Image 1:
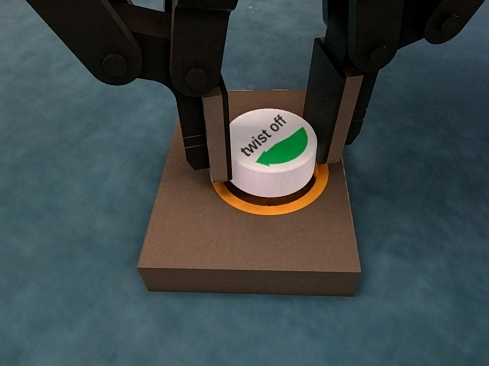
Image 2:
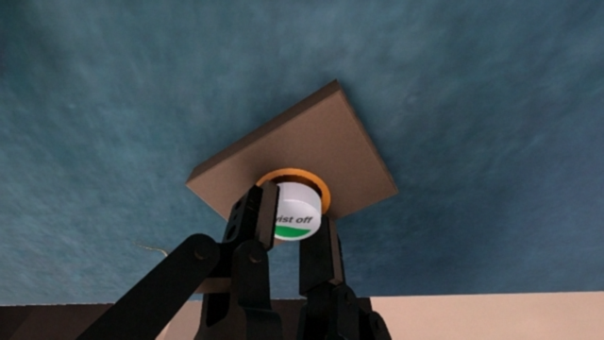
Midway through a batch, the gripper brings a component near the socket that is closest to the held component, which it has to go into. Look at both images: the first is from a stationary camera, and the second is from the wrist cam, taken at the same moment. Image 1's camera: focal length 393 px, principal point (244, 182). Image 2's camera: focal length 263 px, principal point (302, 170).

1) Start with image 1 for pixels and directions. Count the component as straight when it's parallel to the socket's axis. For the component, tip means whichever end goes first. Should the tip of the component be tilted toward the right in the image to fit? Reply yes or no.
yes

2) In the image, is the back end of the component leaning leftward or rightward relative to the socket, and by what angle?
Rightward, 3°

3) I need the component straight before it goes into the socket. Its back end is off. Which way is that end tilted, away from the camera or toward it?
Toward the camera.

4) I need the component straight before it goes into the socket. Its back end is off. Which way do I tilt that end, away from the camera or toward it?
Away from the camera.

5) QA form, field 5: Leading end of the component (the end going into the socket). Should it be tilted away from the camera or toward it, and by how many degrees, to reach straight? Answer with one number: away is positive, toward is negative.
-2°
